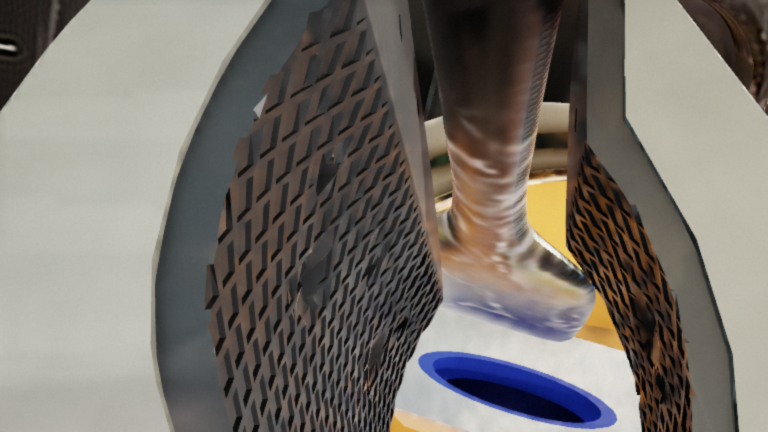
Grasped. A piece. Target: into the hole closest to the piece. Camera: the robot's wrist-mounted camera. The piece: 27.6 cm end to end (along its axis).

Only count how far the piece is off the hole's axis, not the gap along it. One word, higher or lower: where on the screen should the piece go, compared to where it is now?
lower
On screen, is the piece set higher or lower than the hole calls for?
higher
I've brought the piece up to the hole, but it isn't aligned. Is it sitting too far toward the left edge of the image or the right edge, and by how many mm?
The left edge, 5.9 mm
